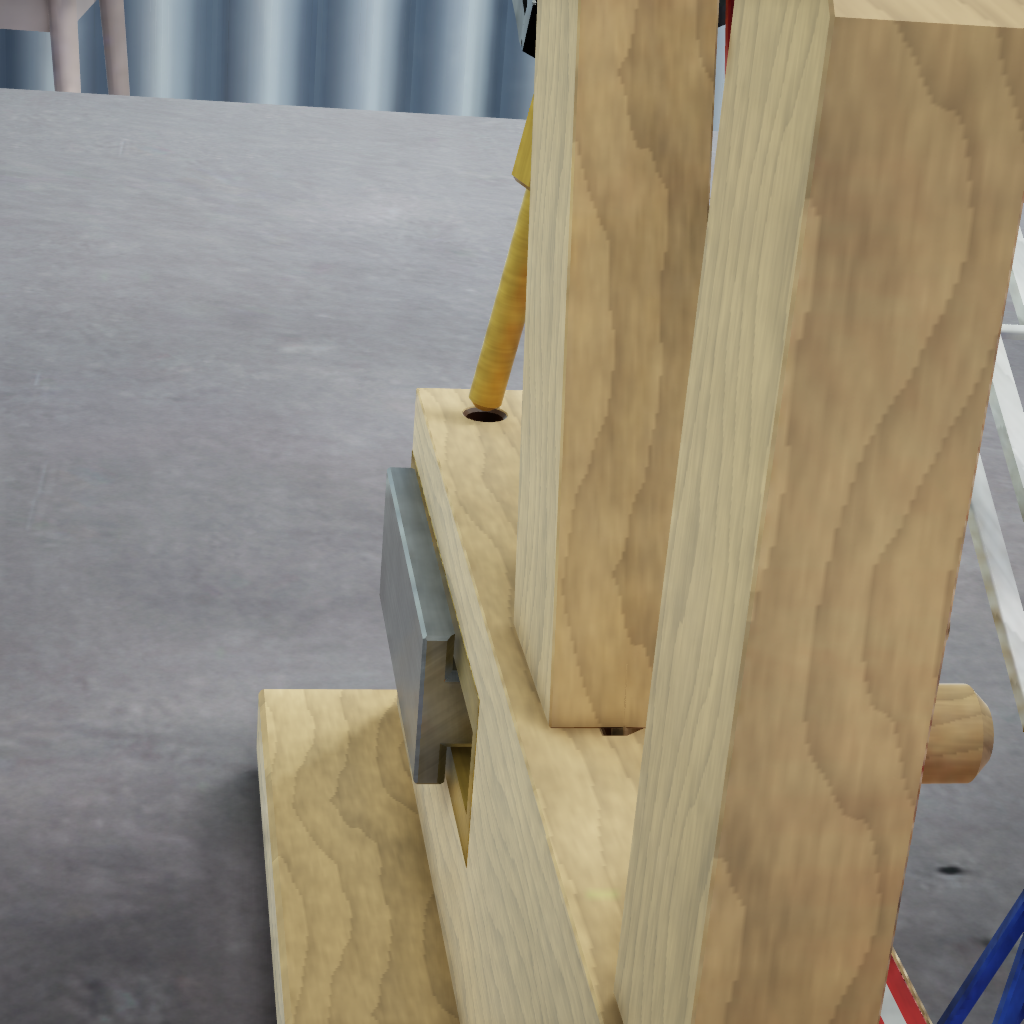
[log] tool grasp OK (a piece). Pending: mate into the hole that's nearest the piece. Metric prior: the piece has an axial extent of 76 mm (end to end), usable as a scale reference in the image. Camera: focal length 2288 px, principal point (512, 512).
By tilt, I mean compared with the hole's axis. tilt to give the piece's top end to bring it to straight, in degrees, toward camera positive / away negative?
-5°
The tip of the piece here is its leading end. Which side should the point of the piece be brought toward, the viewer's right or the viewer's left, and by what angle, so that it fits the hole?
The viewer's right, 10°
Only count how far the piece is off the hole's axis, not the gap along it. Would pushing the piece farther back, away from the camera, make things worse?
No
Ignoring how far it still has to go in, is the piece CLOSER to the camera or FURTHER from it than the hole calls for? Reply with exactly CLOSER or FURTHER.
CLOSER
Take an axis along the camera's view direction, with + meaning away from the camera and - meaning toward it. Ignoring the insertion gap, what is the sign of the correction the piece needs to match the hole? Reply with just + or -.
+
